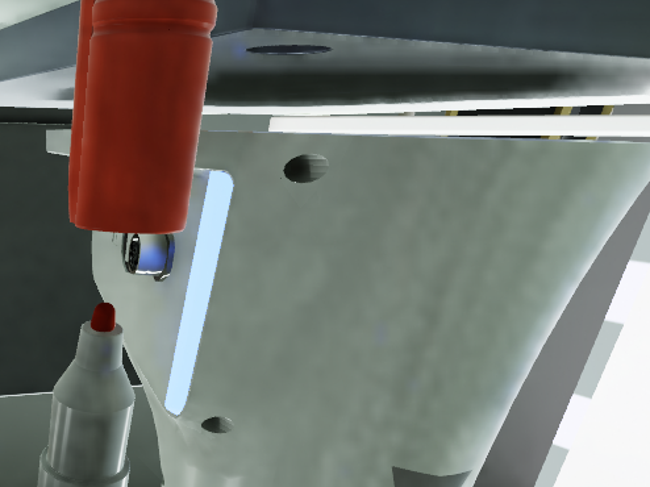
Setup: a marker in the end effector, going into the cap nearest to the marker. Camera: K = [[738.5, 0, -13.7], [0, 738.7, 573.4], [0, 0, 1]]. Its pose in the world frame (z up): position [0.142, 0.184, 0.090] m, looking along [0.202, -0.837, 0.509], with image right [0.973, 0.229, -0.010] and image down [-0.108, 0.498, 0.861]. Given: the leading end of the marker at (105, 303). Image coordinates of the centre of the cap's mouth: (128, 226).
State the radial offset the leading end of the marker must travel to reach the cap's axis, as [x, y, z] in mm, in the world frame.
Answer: [1.7, 2.3, 0.0]
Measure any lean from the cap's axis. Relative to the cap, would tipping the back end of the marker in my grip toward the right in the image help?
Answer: Yes
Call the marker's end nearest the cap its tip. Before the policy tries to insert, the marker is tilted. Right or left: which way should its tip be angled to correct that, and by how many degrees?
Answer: Left, 3 degrees
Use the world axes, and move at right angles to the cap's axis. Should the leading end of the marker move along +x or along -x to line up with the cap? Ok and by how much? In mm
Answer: +x, 1.7 mm
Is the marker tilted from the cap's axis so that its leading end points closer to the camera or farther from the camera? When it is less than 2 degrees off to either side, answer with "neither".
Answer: Closer
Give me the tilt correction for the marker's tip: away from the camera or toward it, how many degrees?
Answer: Away from the camera, 11°
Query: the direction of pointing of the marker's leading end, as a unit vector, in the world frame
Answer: [-0.03, 0.19, -0.98]
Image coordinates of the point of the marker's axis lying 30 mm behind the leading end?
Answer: (85, 460)
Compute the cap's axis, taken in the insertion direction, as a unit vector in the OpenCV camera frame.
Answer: [0.01, -0.86, -0.51]
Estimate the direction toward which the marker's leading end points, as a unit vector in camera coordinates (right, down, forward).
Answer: [0.02, -0.75, -0.66]
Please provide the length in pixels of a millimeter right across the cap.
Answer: 6.6
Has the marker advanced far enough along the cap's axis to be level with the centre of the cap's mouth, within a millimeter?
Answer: No
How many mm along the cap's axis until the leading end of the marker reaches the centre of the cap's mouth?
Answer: 11.6 mm
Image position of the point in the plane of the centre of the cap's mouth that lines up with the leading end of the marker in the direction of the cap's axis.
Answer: (112, 225)
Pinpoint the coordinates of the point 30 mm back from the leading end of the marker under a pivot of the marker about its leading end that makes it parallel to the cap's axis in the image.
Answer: (90, 474)
